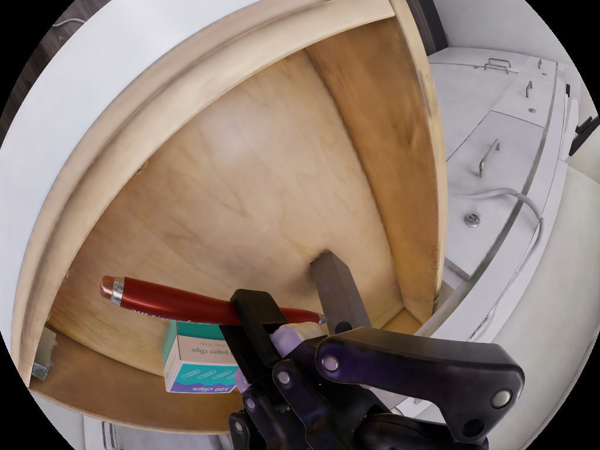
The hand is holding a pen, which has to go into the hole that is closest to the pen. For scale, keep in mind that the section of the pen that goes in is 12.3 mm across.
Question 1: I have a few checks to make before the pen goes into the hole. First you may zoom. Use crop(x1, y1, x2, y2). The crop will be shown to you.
crop(270, 260, 370, 360)
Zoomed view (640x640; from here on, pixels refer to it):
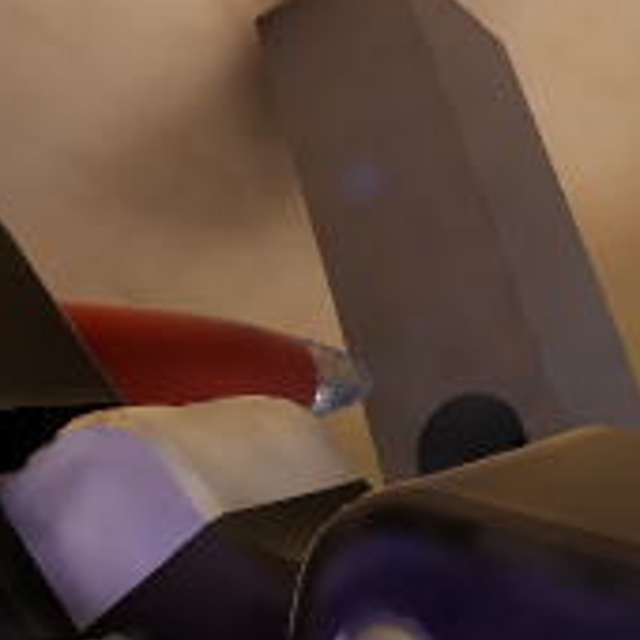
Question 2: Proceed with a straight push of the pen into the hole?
Not yet. Swing the pen's rear end 10° toward the top of the picture, pivoting on its leading end. Shift the pen 3.5 mm toward the bottom of the picture and 2.2 mm nearer to the camera. Then slide it straight in.
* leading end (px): (358, 382)
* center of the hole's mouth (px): (470, 450)
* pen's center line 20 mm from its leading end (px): (252, 379)
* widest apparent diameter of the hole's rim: 120 px
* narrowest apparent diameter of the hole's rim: 107 px
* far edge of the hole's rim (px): (419, 433)
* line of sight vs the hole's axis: 26°
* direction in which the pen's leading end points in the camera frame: [0.61, 0.35, 0.71]
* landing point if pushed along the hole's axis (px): (465, 420)
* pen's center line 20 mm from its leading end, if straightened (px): (259, 345)
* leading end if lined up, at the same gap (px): (363, 417)
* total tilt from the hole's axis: 10°
